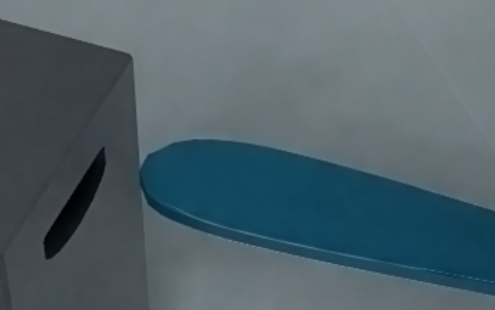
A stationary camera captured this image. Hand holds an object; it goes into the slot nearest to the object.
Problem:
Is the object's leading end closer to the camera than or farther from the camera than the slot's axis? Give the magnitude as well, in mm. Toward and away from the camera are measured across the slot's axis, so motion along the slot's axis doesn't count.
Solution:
Farther, 5 mm
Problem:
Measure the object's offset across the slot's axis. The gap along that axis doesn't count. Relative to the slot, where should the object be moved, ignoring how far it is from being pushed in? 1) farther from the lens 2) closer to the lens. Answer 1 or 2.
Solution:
2
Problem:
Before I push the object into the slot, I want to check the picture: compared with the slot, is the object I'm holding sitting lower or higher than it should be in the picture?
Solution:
higher
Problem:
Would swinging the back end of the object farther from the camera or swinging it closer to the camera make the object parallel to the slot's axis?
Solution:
Closer
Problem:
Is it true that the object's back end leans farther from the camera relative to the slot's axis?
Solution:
Yes
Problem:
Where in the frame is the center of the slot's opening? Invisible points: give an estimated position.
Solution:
(76,208)
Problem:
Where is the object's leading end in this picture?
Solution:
(144,169)
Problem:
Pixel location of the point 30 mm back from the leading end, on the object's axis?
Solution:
(420,248)
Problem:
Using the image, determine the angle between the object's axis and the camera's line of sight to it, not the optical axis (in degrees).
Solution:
75.5 degrees
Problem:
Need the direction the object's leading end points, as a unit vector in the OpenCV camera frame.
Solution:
[-0.94, -0.27, 0.22]
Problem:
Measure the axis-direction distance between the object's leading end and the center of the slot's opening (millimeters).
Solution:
4 mm
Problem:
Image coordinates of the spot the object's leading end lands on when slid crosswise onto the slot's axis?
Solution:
(113,219)
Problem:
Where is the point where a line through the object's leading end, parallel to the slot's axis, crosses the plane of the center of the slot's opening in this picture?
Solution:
(107,159)
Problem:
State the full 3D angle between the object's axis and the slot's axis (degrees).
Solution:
3.6 degrees
